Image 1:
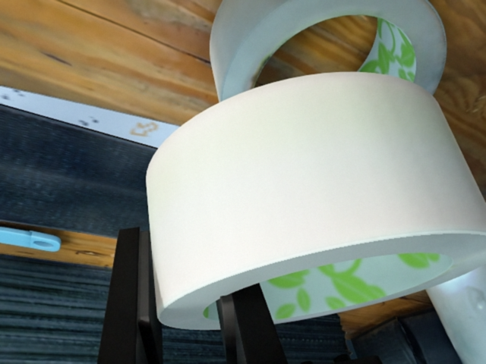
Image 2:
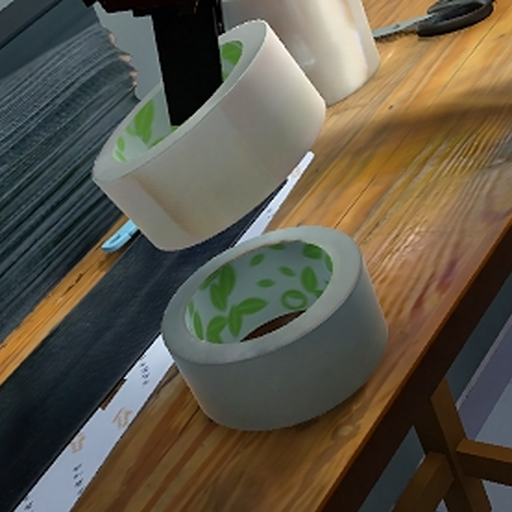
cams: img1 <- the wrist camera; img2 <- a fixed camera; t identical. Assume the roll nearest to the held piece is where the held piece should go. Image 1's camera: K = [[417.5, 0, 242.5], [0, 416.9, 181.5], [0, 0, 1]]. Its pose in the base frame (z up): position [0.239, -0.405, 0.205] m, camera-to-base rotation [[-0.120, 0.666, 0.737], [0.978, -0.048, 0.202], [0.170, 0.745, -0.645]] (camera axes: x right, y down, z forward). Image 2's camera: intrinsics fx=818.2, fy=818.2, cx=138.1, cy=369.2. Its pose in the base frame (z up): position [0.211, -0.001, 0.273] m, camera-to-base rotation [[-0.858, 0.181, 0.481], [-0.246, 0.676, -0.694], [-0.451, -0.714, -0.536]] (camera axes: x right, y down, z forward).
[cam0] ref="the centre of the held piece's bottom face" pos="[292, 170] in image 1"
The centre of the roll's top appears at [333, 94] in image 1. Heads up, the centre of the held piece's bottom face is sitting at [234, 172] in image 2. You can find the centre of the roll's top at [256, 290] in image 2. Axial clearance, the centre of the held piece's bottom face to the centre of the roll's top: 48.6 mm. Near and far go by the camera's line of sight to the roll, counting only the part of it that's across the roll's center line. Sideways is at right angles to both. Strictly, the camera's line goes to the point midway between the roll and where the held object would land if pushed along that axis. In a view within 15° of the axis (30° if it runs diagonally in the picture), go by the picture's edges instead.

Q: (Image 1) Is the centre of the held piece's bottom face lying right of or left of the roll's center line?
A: left
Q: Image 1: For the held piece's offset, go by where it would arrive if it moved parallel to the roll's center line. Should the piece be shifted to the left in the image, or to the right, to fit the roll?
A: It should be shifted to the right.
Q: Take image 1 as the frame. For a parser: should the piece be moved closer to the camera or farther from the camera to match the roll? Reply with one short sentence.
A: It should be moved farther from the camera.
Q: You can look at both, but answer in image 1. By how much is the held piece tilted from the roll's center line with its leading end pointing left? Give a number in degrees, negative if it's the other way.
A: -6
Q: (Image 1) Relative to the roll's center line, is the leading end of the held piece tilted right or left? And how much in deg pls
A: right, 6 deg
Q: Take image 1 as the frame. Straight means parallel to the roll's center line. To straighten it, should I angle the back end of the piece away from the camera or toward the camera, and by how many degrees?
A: Toward the camera, 13 degrees
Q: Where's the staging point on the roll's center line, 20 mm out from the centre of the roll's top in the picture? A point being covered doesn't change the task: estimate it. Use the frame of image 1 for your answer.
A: [348, 123]
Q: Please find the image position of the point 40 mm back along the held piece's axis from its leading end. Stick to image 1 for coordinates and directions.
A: [319, 277]
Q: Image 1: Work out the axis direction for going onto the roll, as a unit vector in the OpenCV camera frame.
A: [-0.17, -0.74, 0.65]
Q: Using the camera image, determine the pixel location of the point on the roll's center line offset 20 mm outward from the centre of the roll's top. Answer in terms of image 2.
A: [241, 258]
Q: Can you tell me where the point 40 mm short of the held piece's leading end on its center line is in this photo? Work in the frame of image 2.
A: [182, 109]
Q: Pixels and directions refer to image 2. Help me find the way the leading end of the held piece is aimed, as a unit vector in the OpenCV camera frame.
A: [0.65, 0.63, 0.43]
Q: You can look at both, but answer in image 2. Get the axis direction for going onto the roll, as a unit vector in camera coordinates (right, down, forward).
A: [0.45, 0.71, 0.54]
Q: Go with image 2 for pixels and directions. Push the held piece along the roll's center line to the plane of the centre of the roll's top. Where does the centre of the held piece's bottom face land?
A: [270, 250]
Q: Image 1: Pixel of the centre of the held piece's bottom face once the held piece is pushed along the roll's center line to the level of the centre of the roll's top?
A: [265, 90]
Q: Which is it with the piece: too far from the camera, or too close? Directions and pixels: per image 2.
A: Too far from the camera, 29.6 mm.
